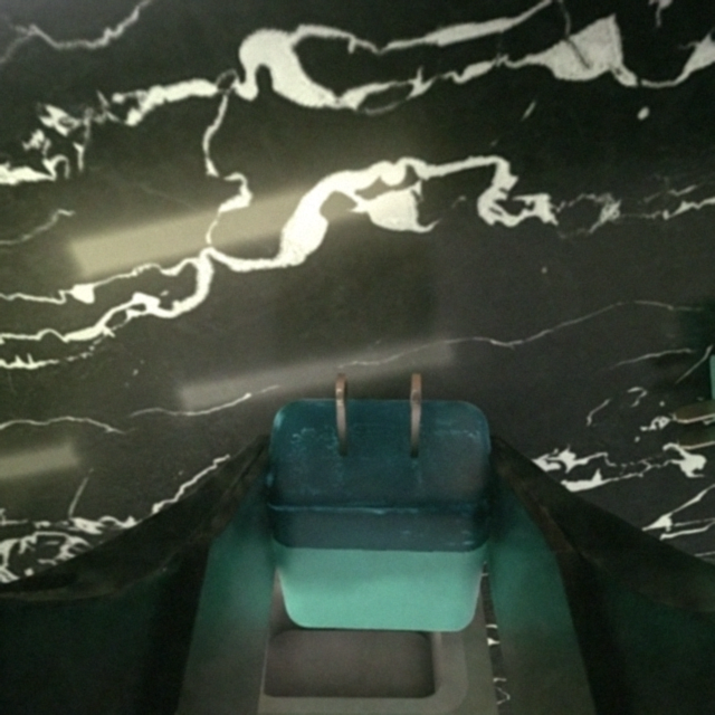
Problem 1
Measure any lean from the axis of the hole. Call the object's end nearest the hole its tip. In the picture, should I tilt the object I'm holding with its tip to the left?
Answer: Yes

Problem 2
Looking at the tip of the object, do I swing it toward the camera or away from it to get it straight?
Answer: Toward

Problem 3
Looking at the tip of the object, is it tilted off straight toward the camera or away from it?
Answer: Away

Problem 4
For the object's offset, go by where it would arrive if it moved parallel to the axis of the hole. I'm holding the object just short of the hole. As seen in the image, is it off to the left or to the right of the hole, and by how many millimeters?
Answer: To the right, 7.2 mm

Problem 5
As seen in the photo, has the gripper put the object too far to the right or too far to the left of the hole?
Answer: It has put it too far to the right.

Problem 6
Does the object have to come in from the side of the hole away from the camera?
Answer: No

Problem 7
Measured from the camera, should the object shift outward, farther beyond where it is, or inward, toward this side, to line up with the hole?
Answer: Outward

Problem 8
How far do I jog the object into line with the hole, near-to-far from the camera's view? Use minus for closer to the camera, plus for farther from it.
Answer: +1.5 mm

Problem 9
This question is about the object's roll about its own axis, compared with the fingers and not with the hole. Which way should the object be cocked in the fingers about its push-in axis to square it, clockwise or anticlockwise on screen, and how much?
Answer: anticlockwise, 2°

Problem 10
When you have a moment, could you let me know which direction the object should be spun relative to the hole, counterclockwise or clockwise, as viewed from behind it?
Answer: Counterclockwise

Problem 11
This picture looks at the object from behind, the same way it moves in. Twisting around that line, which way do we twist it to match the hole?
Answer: Counterclockwise.

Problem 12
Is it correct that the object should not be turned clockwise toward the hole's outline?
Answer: Yes
